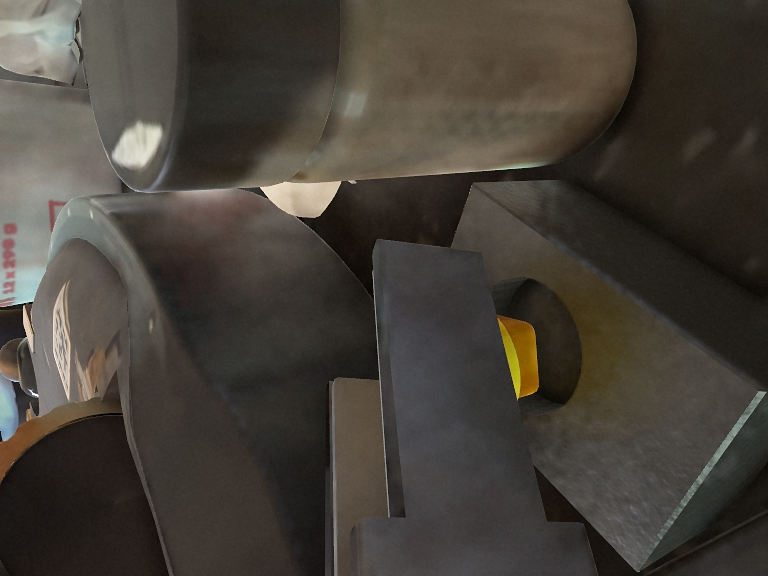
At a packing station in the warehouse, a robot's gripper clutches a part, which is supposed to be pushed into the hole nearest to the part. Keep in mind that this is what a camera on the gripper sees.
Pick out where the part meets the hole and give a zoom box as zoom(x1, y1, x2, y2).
zoom(360, 210, 600, 450)
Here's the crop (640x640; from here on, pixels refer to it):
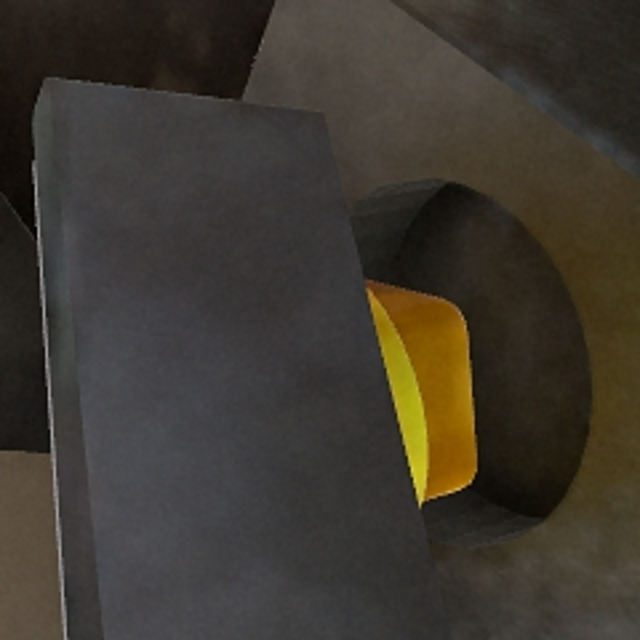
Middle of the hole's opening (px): [436, 363]
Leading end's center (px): [413, 378]
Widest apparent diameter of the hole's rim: 378 px
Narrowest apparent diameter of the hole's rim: 275 px
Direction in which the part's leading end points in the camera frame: [0.88, -0.18, 0.43]
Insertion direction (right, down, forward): [0.80, -0.12, 0.59]
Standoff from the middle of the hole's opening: 2.5 mm
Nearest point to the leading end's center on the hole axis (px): [414, 368]
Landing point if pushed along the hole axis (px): [435, 373]
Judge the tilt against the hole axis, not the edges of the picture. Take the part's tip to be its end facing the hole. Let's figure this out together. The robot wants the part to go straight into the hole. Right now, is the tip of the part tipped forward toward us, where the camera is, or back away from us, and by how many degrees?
Forward toward us, 11 degrees.
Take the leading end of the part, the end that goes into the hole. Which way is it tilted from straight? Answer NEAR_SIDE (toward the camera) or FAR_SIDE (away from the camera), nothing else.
NEAR_SIDE
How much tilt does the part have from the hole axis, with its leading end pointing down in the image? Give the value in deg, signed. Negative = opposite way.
-1
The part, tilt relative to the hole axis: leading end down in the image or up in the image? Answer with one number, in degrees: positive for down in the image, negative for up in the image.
-1
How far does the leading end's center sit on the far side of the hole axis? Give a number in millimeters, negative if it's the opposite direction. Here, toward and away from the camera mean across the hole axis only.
0.4
